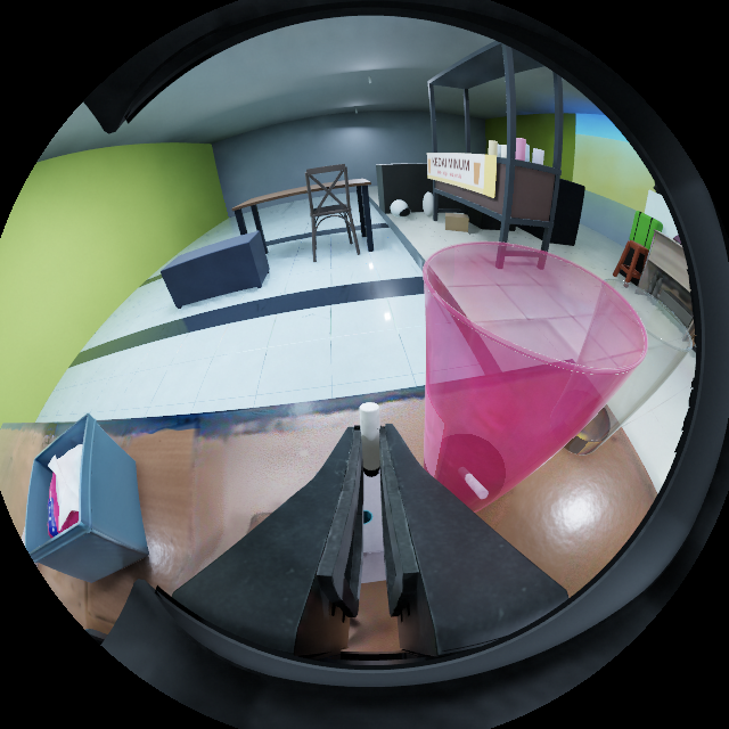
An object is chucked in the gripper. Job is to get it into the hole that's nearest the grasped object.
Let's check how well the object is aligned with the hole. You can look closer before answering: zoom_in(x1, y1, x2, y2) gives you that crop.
zoom_in(280, 420, 460, 600)
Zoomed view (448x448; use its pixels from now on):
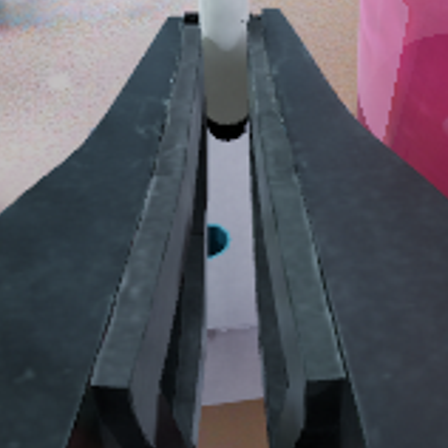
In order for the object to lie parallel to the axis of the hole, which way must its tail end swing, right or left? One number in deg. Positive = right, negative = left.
1
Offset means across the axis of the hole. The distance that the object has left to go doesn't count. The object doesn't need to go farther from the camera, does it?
Yes, it does.
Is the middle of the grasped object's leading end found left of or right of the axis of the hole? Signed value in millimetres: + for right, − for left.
4
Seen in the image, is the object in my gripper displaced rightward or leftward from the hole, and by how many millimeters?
Rightward, 4 mm
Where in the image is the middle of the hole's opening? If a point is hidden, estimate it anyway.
(206, 241)
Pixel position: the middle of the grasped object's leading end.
(227, 137)
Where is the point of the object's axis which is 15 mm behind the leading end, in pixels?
(224, 59)
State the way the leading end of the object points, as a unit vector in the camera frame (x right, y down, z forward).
[0.04, 0.95, 0.30]
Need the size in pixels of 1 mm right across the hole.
5.3
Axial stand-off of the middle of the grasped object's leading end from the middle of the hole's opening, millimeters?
32 mm
